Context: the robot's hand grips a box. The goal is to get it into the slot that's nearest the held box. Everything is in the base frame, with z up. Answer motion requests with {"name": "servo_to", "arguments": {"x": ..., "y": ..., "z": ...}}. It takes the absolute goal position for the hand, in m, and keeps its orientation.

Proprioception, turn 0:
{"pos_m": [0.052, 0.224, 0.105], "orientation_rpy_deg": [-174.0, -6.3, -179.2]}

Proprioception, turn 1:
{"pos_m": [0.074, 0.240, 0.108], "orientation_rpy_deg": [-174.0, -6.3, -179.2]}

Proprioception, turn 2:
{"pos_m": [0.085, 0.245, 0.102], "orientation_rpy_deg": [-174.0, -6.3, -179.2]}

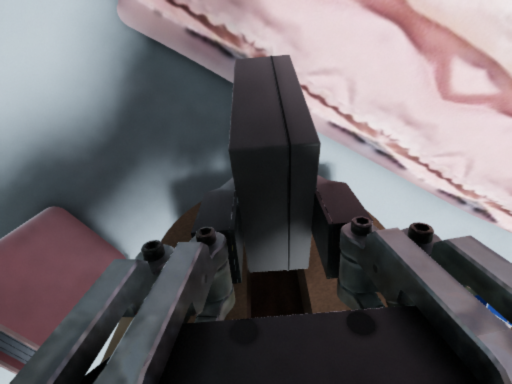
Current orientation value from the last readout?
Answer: [-174.0, -6.3, -179.2]
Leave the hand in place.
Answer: {"name": "servo_to", "arguments": {"x": 0.085, "y": 0.245, "z": 0.102}}
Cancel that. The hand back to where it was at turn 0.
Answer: {"name": "servo_to", "arguments": {"x": 0.052, "y": 0.224, "z": 0.105}}
